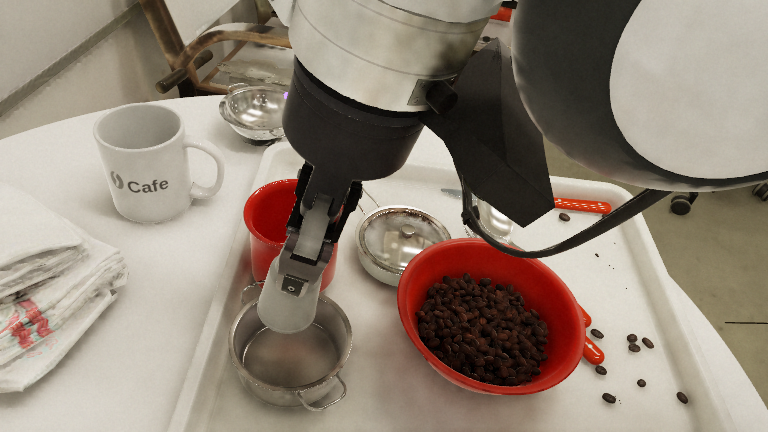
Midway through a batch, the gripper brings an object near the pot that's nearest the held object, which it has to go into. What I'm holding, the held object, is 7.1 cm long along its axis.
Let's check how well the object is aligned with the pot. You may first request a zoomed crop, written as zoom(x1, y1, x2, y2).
zoom(180, 200, 370, 390)
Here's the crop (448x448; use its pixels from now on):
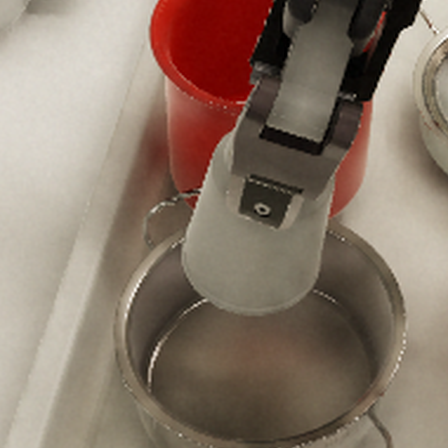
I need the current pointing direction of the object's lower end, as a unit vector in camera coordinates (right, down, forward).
[-0.27, 0.67, 0.69]
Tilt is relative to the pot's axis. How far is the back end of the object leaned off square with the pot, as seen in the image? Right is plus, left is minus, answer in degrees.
8°
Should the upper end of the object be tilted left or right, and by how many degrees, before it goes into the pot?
Left, 8 degrees
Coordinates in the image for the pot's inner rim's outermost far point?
[264, 214]
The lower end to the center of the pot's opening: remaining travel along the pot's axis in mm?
17.0 mm
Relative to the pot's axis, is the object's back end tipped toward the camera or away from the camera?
toward
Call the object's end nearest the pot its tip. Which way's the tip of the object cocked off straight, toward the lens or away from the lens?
Away
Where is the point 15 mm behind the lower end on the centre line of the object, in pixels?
[258, 230]
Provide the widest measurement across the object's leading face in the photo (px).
139 px
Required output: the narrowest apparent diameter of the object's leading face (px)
116 px
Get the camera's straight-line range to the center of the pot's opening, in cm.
45.0 cm
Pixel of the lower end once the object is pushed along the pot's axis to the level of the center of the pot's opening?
[251, 285]
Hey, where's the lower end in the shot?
[251, 255]
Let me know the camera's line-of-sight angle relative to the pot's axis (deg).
34°
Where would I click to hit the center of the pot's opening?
[263, 319]
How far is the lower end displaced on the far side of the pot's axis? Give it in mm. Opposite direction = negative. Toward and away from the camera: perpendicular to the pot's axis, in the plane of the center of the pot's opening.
+14.1
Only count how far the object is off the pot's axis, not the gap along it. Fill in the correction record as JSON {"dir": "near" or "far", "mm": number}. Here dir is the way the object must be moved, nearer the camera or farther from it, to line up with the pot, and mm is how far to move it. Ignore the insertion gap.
{"dir": "near", "mm": 14.1}
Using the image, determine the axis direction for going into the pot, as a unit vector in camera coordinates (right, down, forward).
[-0.13, 0.72, 0.68]
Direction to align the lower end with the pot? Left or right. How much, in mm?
right, 4.2 mm
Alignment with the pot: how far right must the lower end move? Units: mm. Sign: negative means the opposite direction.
+4.2
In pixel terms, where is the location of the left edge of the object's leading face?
[181, 251]
